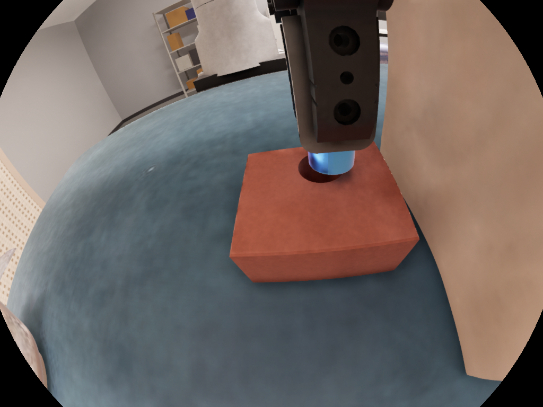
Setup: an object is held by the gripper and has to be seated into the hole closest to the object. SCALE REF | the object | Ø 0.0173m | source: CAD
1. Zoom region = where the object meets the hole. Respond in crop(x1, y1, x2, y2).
crop(270, 130, 380, 240)
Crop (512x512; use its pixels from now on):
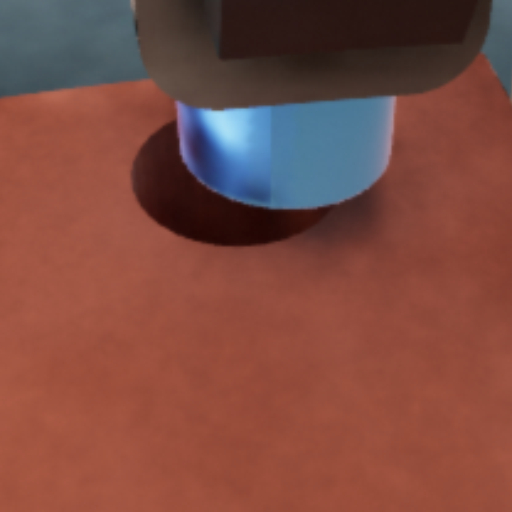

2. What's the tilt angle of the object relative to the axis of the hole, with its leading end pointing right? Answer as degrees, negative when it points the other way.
0

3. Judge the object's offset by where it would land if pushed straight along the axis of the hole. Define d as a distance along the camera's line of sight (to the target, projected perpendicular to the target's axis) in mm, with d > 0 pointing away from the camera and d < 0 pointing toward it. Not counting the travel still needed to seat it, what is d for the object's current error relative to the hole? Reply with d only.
-1.3

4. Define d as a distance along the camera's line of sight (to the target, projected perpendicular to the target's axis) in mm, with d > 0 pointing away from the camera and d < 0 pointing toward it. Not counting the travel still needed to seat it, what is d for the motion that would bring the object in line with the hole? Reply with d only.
1.3

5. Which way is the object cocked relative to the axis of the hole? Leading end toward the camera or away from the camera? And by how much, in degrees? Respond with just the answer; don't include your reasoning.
toward, 5°

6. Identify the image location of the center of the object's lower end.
x=285, y=147

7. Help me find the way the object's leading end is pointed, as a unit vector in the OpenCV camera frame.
[0.18, 0.69, 0.70]

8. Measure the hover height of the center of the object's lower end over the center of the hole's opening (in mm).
3.6 mm

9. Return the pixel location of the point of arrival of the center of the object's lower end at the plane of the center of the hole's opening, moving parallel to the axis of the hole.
x=285, y=179

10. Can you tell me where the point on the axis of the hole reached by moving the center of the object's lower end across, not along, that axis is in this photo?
x=236, y=137
